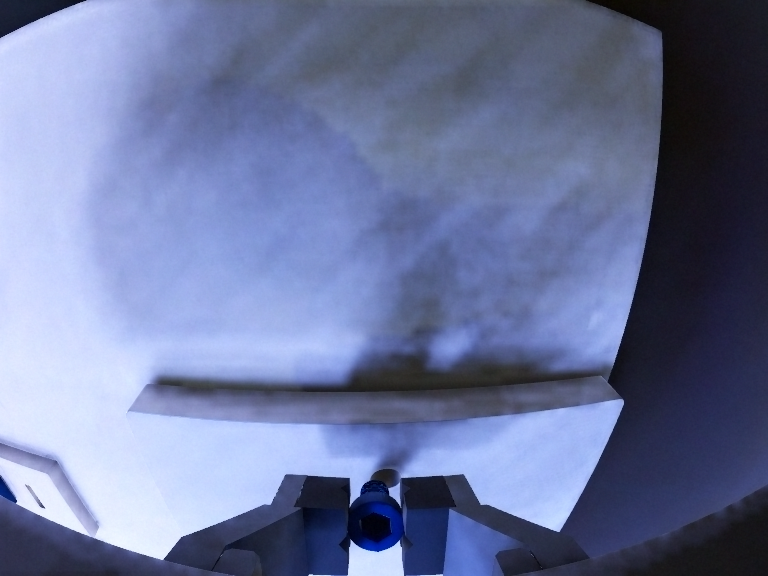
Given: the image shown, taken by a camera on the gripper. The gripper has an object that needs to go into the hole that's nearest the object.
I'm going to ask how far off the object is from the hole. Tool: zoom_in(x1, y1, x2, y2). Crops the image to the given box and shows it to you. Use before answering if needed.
zoom_in(310, 406, 480, 576)
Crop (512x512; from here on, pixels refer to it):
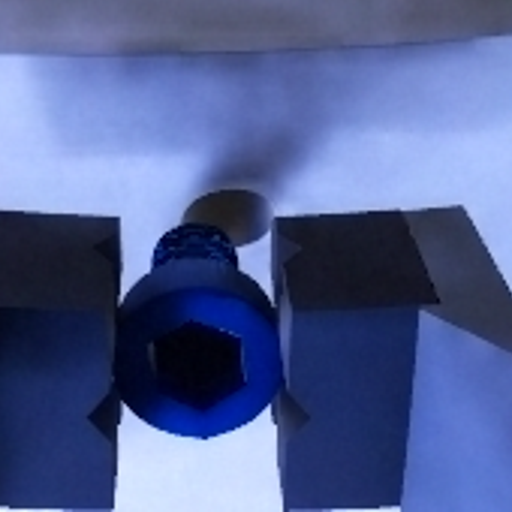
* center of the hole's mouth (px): (229, 220)
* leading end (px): (194, 260)
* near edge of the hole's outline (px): (226, 190)
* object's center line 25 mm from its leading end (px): (197, 351)
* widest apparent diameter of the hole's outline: 93 px
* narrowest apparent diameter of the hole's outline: 57 px
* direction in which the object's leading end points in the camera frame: [-0.03, 0.24, 0.97]
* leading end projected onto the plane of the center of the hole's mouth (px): (192, 232)

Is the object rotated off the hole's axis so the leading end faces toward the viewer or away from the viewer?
away

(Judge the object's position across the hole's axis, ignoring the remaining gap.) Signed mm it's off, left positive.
3.7 mm

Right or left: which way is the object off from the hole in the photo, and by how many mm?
Left, 3.7 mm
